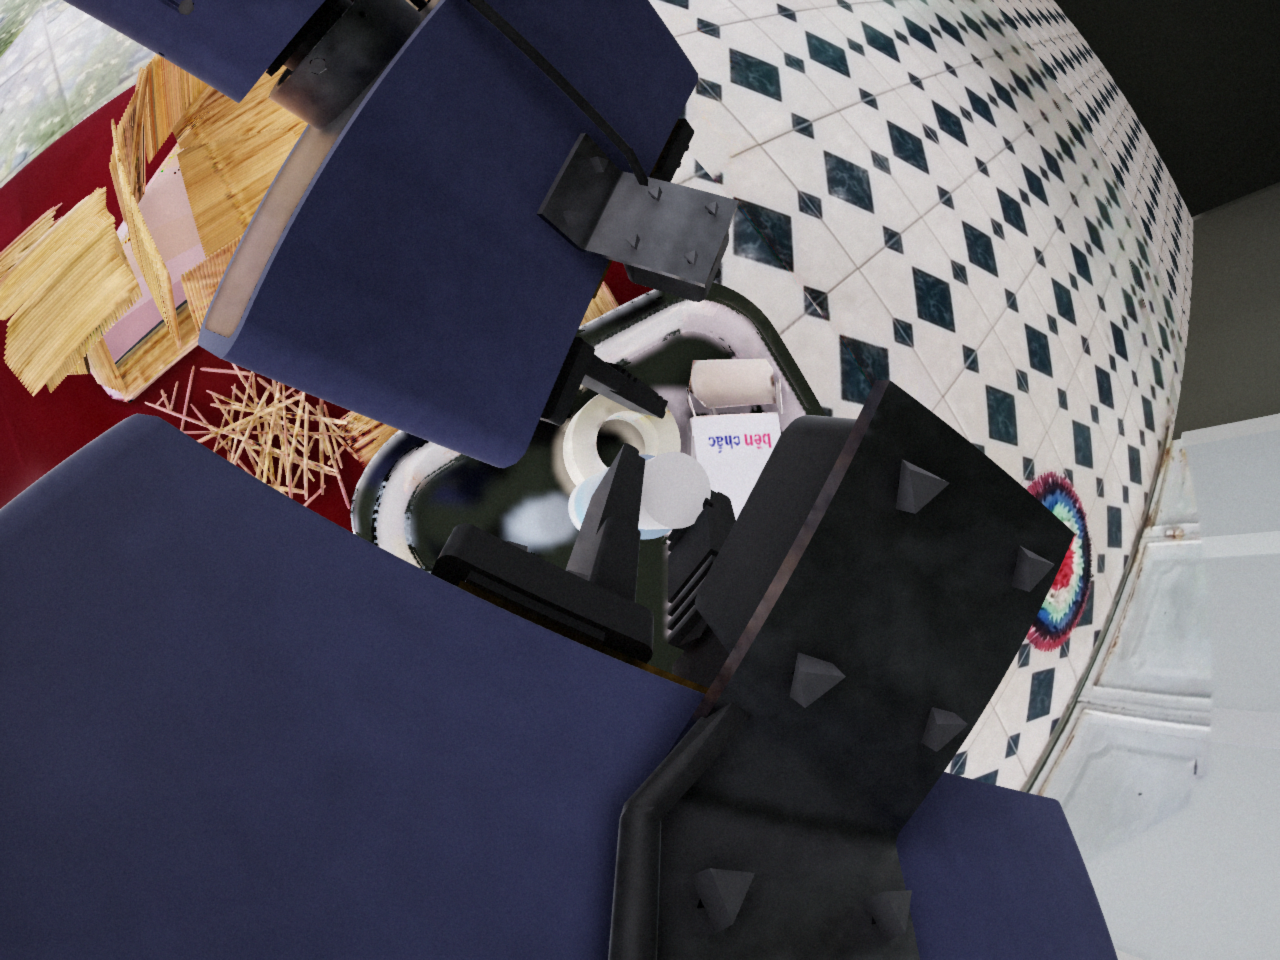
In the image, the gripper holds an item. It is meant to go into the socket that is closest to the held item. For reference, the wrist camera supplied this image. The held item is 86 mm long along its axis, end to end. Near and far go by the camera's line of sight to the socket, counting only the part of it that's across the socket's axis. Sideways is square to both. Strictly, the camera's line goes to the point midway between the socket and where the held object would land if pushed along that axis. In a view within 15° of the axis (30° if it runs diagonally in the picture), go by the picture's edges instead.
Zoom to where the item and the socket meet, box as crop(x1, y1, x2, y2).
crop(430, 350, 760, 680)
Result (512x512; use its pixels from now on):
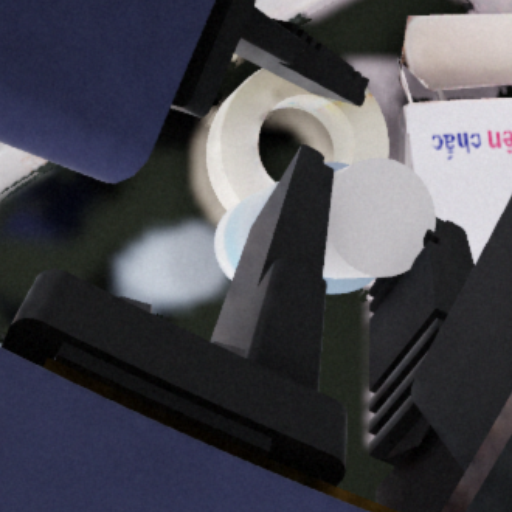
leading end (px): (258, 244)
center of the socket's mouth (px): (307, 144)
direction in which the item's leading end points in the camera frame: [-0.27, 0.09, 0.96]
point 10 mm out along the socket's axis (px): (319, 137)
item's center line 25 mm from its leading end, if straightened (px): (290, 236)
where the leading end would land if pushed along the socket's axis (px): (236, 249)
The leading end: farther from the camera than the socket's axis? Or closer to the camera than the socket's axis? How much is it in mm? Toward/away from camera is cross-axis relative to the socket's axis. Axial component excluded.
29 mm closer
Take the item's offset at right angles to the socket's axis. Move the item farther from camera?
Yes
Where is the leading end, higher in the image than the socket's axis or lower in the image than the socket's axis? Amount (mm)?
18 mm lower
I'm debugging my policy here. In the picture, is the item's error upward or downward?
Downward
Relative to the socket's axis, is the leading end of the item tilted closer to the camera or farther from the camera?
farther
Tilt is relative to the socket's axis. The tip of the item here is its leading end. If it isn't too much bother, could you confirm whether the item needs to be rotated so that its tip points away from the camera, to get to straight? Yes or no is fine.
No
